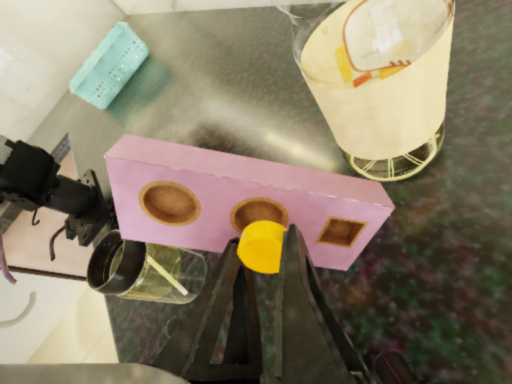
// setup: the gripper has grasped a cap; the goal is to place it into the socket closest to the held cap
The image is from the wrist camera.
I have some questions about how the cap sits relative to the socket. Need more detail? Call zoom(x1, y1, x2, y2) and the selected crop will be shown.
zoom(200, 160, 310, 270)
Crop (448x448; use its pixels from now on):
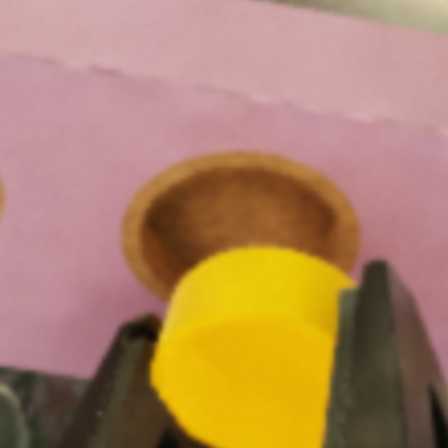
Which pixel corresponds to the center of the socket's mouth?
[240, 242]
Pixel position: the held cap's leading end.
[274, 319]
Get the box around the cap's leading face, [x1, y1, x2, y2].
[172, 242, 379, 387]
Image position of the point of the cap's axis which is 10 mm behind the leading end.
[264, 376]
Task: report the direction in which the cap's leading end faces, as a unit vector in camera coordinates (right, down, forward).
[0.16, -0.59, 0.79]
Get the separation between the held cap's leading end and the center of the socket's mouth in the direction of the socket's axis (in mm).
17 mm
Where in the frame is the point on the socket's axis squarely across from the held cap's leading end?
[239, 328]
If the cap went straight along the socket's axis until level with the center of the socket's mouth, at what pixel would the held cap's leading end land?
[272, 233]
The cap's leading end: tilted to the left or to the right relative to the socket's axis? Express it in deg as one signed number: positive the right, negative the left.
+8
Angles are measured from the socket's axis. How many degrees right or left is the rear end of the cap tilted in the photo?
8° left.
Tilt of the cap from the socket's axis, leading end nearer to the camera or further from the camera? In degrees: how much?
Further, 2°
